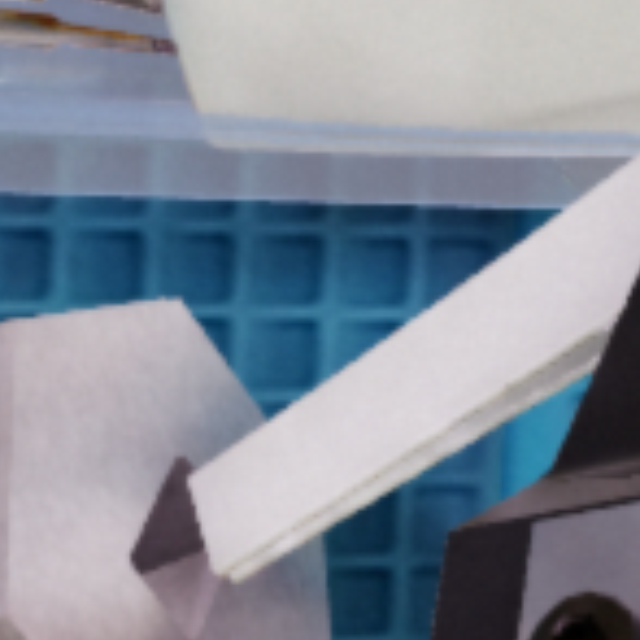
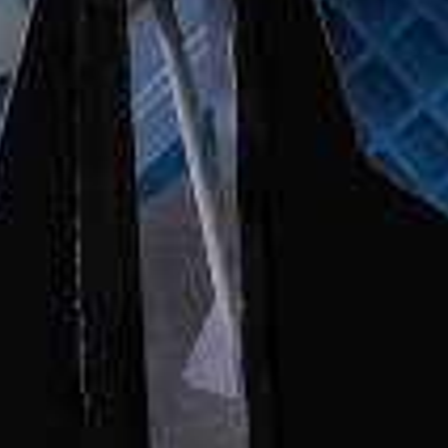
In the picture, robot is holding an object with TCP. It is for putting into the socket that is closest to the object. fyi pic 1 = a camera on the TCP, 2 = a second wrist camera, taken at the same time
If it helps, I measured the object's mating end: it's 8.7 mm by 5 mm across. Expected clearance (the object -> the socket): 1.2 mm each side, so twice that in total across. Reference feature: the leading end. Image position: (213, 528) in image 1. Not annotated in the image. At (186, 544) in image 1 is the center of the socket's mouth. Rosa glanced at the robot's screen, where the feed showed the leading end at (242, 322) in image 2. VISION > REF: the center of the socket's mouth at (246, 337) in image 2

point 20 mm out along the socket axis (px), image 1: (457, 434)
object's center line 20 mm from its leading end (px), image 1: (470, 361)
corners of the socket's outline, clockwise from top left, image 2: (226, 271), (312, 294), (267, 408), (179, 382)
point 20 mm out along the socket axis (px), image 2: (231, 197)
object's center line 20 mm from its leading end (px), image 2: (214, 137)
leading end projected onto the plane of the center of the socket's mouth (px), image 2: (243, 336)
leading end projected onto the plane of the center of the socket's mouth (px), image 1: (184, 540)
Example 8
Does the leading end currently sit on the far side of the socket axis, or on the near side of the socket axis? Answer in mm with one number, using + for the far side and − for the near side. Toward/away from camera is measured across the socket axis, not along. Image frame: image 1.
-0.1
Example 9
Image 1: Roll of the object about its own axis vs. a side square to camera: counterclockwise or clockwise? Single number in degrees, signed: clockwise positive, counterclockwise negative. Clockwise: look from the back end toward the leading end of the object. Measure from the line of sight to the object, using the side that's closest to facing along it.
33
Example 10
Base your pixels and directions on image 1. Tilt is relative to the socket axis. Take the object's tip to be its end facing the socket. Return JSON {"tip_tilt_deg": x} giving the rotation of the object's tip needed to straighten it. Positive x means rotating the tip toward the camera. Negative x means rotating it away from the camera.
{"tip_tilt_deg": -5}
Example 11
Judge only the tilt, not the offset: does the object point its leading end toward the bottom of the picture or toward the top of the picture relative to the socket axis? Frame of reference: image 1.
down
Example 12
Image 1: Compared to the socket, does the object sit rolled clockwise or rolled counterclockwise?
counterclockwise
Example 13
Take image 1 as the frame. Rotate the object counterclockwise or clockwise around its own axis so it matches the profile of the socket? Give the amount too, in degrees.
33° clockwise
